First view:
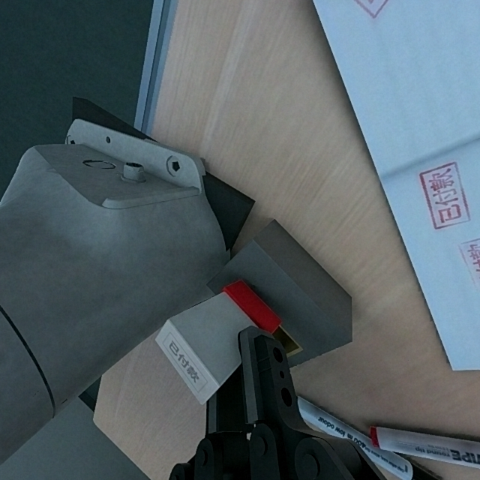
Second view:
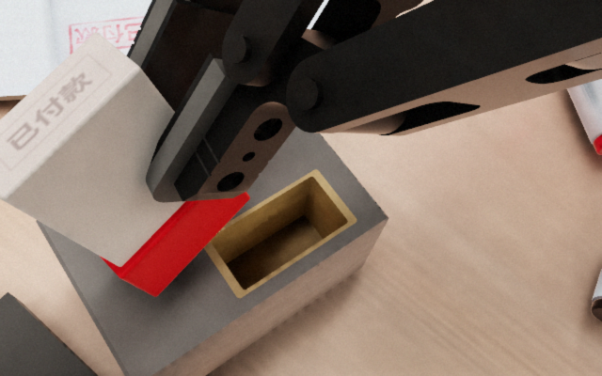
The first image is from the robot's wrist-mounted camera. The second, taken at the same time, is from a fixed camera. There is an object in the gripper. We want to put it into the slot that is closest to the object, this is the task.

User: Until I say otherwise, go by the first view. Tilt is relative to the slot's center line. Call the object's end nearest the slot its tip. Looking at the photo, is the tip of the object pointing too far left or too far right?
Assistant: It's pointing too far right.
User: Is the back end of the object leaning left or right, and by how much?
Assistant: Left, 10°
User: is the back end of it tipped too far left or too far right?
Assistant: left
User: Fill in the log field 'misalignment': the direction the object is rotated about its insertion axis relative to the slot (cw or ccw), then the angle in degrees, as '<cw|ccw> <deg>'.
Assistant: ccw 11
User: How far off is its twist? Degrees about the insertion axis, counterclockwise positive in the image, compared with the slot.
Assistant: +11
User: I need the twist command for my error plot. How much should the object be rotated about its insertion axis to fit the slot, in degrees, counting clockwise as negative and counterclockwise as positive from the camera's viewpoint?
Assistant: -11°
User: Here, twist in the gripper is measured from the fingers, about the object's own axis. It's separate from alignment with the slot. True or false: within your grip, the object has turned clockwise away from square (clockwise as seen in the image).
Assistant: False
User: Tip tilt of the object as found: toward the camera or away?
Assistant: As found, the tip is tilted 12° away from the camera.
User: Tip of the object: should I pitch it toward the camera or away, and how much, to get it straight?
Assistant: Toward, 12°
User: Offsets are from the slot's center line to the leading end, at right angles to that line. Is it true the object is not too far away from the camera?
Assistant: Yes
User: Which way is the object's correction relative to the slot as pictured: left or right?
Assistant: Right
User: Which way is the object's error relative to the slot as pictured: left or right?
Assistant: Left
